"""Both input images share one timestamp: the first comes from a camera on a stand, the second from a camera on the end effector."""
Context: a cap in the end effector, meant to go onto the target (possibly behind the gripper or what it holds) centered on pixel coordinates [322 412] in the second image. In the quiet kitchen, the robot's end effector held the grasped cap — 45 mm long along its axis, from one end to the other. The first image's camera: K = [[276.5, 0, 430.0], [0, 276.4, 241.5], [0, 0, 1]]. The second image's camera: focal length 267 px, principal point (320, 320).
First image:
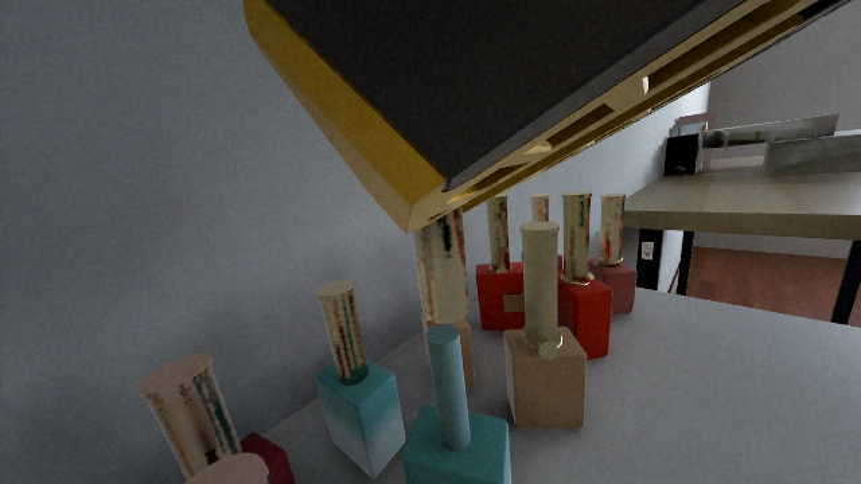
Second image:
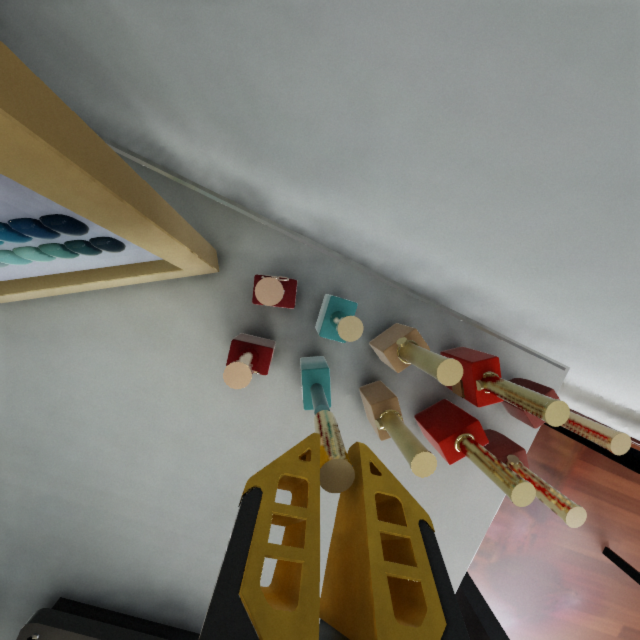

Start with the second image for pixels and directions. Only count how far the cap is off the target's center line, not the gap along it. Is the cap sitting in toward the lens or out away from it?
out
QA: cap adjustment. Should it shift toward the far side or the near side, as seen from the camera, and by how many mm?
Near side, 1.8 mm
